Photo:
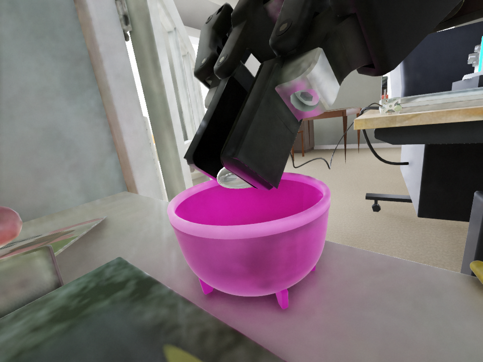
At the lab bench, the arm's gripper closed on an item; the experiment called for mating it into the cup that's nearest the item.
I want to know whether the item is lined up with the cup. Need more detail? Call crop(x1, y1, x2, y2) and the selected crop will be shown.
crop(90, 72, 380, 362)
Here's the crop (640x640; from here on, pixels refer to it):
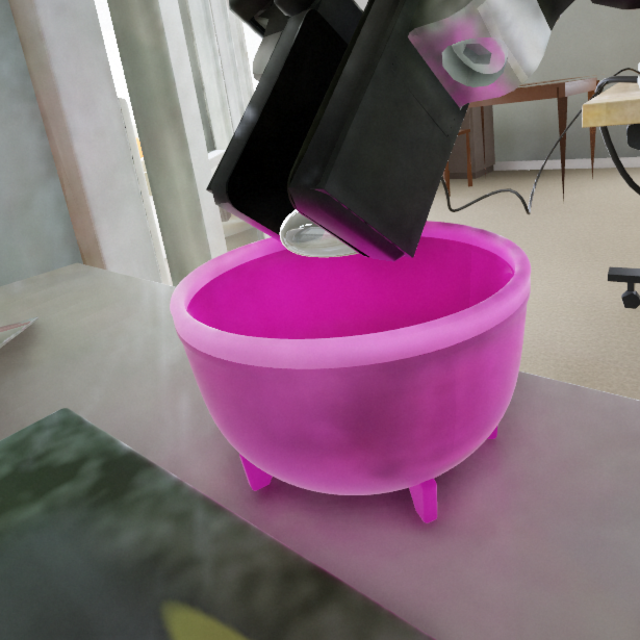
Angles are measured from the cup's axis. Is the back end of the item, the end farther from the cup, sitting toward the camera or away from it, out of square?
Away from it
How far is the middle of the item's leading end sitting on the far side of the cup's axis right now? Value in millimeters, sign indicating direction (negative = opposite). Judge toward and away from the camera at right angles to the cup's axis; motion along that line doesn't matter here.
-0.1
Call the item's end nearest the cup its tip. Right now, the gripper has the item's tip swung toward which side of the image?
Left
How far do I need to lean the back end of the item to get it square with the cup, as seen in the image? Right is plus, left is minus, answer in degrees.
-2°
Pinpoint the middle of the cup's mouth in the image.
(346, 263)
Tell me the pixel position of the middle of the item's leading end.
(339, 246)
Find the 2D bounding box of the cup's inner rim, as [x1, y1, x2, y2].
[184, 223, 516, 337]
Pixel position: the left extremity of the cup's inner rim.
(188, 284)
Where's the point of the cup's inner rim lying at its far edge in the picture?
(340, 226)
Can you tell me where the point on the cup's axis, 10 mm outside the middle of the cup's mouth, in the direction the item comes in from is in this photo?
(338, 207)
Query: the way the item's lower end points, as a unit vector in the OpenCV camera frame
[0.11, 0.97, 0.22]
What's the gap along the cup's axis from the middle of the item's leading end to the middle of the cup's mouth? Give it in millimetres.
3.3 mm
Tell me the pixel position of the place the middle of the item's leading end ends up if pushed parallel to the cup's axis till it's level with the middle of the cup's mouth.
(342, 264)
